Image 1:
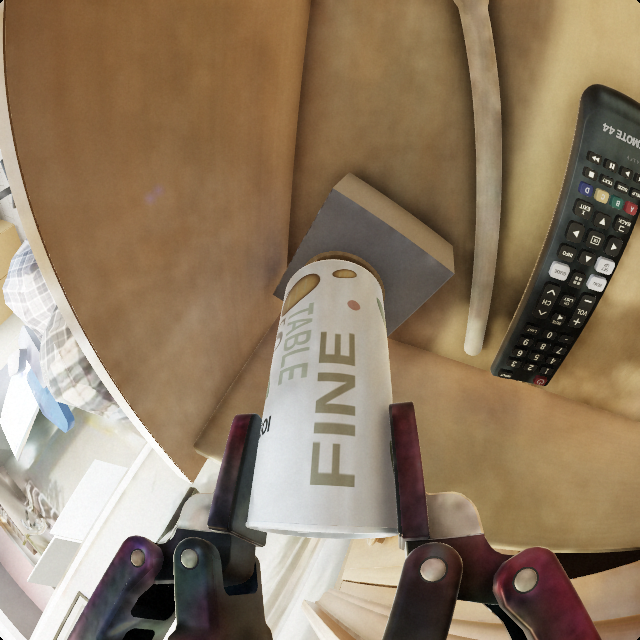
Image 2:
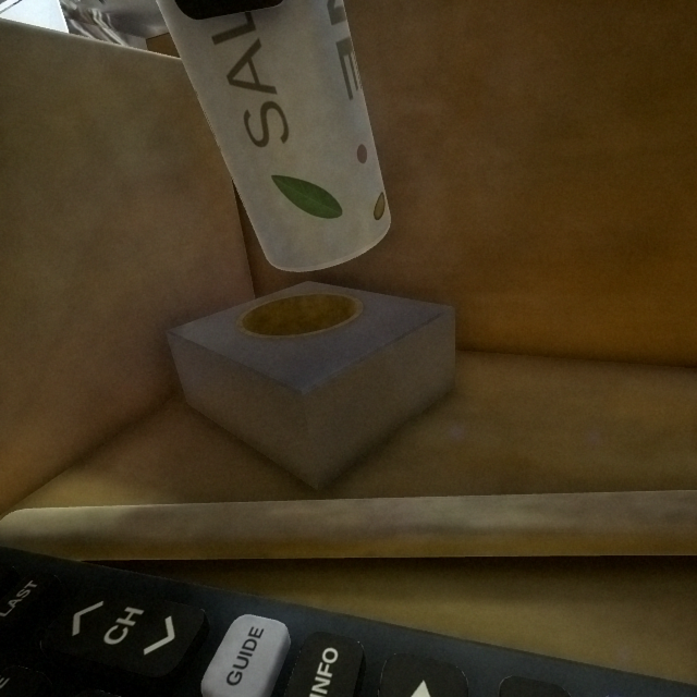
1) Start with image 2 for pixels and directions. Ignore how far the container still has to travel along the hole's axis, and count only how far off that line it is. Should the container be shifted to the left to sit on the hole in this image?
Yes

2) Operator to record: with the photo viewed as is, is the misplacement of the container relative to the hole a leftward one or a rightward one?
Rightward

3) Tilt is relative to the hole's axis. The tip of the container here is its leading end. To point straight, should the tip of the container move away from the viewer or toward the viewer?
toward

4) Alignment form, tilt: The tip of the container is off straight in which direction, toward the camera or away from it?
The tip is off straight by 12° away from the camera.

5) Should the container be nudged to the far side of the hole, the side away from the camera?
Yes

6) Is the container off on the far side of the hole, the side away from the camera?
No

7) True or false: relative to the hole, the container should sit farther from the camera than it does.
True

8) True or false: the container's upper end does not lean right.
true

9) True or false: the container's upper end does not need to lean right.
false

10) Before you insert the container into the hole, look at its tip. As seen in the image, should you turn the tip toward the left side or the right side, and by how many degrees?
The left side, 11 degrees
